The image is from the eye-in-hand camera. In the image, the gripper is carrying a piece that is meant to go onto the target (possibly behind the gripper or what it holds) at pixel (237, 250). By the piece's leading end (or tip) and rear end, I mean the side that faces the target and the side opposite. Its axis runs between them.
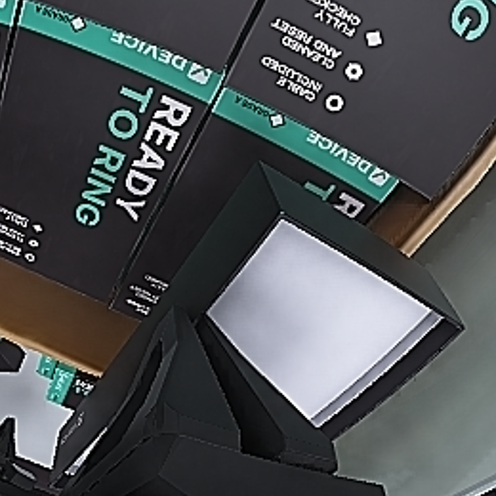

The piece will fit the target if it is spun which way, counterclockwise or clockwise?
counterclockwise
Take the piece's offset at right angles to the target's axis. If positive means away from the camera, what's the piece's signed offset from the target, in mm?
+7.0 mm
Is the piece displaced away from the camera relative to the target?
Yes
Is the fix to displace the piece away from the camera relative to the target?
No
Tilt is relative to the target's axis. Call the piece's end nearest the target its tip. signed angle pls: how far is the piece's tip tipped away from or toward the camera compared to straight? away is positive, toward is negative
+7°
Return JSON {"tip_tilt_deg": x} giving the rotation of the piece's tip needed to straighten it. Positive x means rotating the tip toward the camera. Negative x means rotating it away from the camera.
{"tip_tilt_deg": 7}
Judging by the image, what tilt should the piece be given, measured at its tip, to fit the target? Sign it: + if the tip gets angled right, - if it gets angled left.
11°
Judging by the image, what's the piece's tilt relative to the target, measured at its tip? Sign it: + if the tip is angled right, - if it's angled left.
-11°
